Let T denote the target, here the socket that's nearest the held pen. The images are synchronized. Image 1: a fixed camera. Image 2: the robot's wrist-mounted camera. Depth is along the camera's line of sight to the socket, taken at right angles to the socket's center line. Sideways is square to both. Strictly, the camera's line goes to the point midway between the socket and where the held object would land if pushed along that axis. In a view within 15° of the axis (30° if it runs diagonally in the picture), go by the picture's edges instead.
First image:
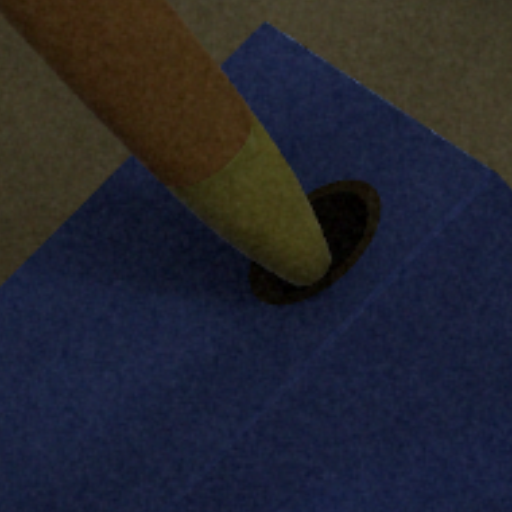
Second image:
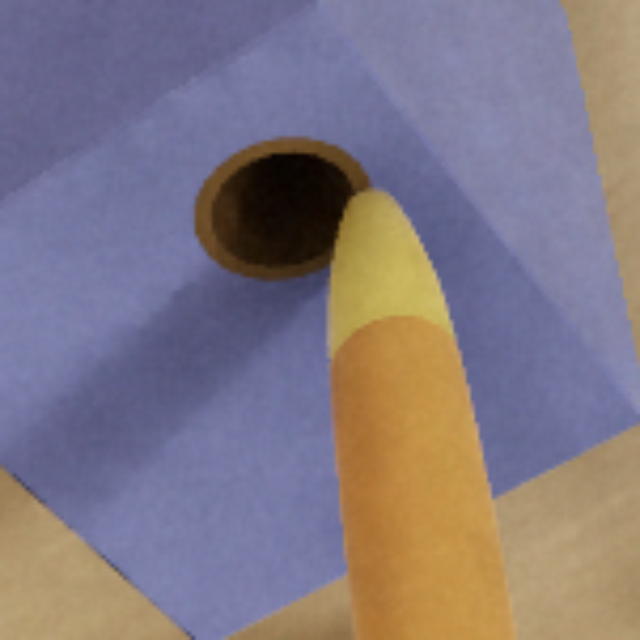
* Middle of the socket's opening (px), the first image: (314, 241)
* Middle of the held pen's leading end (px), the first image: (312, 269)
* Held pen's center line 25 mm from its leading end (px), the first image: (143, 72)
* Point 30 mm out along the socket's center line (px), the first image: (103, 13)
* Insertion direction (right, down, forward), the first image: [0.51, 0.65, 0.56]
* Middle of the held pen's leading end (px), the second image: (370, 209)
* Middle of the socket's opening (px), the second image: (283, 210)
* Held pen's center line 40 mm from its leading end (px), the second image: (431, 616)
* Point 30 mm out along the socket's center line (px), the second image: (324, 515)
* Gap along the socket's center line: 0.0021 m
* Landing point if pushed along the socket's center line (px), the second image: (367, 189)
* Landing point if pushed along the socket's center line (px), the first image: (327, 285)

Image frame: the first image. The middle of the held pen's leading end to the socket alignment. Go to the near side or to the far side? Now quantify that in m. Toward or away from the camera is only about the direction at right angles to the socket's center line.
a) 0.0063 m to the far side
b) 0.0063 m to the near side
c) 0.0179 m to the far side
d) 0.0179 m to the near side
a

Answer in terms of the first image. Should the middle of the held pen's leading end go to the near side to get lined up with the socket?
No

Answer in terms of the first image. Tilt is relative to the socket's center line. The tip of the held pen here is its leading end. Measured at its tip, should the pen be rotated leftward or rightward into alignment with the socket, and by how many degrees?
Rightward, 2°

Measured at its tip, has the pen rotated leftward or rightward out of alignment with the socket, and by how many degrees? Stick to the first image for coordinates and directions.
Leftward, 2°

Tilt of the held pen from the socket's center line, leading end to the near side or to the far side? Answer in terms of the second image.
Far side

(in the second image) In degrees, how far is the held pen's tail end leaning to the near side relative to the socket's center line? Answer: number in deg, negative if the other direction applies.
2
